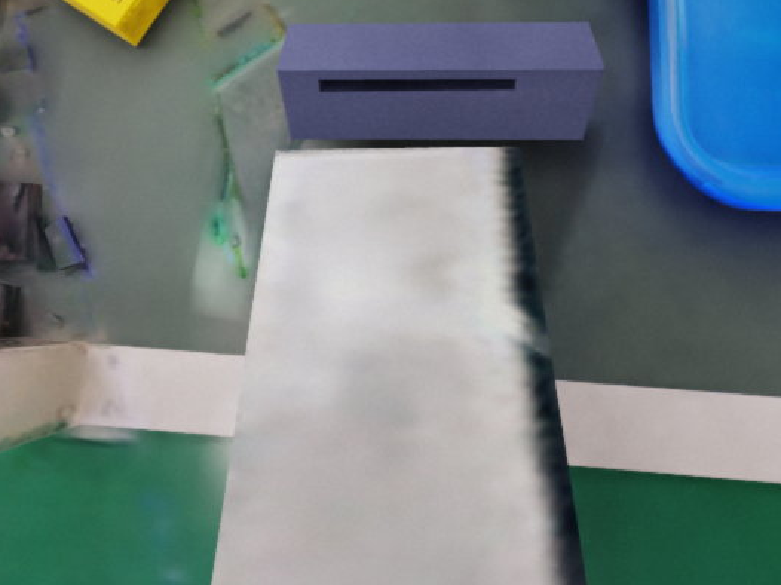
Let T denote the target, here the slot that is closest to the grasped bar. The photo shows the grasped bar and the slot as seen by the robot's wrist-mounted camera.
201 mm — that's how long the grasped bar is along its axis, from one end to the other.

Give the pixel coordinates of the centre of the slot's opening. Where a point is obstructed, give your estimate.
[416, 85]
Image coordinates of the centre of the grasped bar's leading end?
[396, 153]
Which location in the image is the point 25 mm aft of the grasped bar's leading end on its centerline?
[396, 216]
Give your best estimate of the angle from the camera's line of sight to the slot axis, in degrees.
35
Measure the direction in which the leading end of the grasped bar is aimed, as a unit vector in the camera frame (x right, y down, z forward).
[0.01, -0.84, 0.54]
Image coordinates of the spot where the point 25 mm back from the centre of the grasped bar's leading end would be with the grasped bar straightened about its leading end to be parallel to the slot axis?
[394, 210]
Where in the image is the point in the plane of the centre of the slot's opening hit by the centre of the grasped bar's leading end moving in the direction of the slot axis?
[400, 58]
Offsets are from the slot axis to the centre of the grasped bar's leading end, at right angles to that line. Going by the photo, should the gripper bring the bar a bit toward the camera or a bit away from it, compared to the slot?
A bit away from the camera, 12.4 mm.
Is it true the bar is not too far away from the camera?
Yes
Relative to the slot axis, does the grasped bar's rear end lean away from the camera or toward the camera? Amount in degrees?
7° away
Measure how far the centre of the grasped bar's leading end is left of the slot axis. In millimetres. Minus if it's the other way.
6.7
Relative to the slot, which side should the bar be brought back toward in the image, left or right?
Right
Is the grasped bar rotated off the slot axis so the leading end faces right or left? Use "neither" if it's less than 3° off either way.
neither
